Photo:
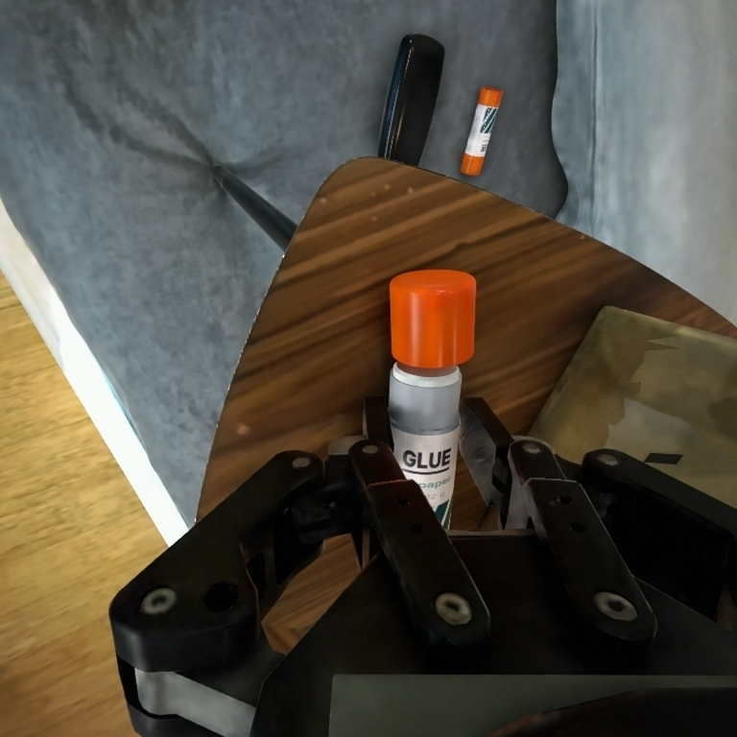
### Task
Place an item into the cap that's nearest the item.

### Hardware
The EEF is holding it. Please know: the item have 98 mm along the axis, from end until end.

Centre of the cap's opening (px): (432, 351)
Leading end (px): (426, 364)
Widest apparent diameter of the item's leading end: 66 px
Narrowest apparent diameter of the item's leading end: 24 px
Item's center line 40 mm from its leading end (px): (419, 464)
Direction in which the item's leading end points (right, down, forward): [0.02, -0.93, -0.38]
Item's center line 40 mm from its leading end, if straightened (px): (427, 462)
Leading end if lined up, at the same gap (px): (432, 364)
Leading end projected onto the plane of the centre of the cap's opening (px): (426, 352)

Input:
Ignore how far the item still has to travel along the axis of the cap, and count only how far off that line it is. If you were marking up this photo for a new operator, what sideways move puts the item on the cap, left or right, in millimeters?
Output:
Right, 2.1 mm

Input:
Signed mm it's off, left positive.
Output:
2.1 mm

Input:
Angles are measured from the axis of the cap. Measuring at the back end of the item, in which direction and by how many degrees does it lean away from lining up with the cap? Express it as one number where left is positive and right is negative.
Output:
+4°

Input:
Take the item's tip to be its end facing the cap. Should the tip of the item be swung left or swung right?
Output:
It should be swung left.

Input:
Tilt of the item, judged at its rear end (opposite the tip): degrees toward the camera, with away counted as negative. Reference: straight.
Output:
2°

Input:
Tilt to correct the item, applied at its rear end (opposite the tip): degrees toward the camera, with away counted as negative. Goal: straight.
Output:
-2°
